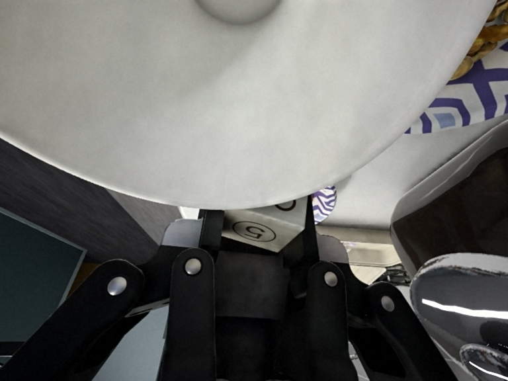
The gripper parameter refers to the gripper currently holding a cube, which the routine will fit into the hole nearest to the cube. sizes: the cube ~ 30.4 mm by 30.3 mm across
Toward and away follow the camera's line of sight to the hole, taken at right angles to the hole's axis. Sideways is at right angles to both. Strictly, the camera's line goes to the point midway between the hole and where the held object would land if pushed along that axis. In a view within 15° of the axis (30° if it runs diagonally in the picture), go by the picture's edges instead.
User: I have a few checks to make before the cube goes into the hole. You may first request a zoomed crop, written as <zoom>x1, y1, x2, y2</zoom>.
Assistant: <zoom>200, 170, 330, 300</zoom>
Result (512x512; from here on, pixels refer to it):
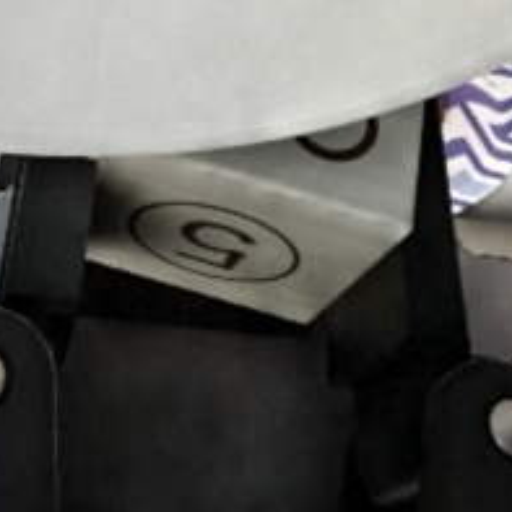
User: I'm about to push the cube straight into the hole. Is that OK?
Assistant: Not yet. Roll the cube 10° counterclockwise, as seen from its tail end. Then guide it straight in.
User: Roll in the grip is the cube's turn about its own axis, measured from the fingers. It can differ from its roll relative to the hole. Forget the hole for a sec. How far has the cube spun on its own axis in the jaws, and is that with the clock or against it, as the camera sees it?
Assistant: 10 degrees with the clock
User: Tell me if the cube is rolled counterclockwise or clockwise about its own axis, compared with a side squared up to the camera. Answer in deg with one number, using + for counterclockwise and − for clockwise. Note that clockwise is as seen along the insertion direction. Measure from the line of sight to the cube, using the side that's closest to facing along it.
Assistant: 12
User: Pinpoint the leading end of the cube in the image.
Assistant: (213, 177)
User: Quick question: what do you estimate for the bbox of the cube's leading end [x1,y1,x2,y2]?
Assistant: [59, 47, 342, 327]
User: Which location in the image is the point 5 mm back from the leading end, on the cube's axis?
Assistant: (222, 160)
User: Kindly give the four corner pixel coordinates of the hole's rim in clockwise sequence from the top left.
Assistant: (97, 96), (308, 126), (311, 340), (67, 315)
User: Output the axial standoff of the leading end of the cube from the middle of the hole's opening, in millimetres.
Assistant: 10.9 mm
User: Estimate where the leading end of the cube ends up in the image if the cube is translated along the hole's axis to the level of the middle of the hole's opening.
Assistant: (197, 210)
